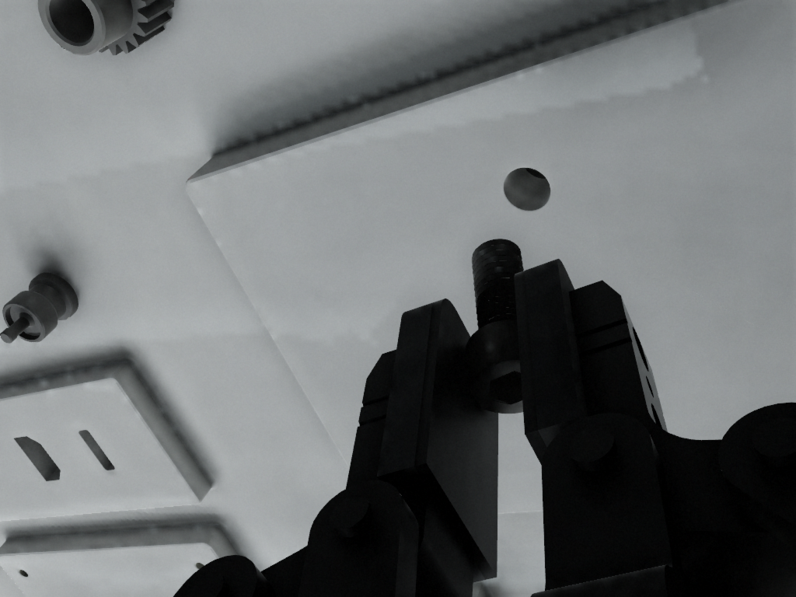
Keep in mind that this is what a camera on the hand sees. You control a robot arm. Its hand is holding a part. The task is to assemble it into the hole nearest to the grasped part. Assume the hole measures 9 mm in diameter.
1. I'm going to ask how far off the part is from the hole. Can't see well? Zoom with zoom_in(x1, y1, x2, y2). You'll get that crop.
zoom_in(270, 50, 620, 400)
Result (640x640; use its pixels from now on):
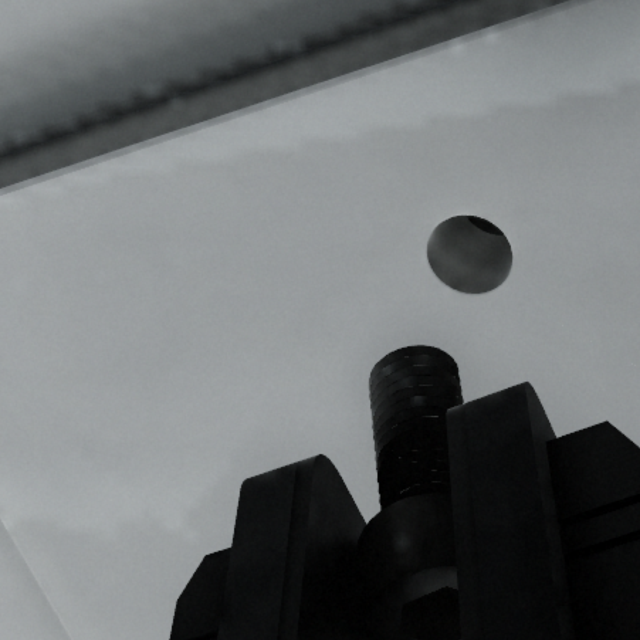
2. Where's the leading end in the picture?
[413, 375]
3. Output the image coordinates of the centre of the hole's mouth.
[469, 255]
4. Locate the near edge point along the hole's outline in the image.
[487, 221]
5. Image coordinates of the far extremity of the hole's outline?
[452, 288]
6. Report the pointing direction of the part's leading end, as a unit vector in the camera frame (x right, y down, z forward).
[-0.01, -0.72, 0.69]
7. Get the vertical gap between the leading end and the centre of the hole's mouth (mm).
27.5 mm
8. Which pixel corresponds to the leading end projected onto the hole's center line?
[397, 392]
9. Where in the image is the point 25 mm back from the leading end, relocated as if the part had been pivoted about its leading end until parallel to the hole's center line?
[329, 536]
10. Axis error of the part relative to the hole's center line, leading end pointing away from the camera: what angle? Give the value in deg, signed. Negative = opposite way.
-3
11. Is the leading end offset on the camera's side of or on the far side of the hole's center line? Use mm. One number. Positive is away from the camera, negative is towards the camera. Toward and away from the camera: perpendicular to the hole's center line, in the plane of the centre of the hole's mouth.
-2.5
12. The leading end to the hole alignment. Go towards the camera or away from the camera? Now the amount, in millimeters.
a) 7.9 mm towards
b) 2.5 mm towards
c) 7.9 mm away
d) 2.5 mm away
d
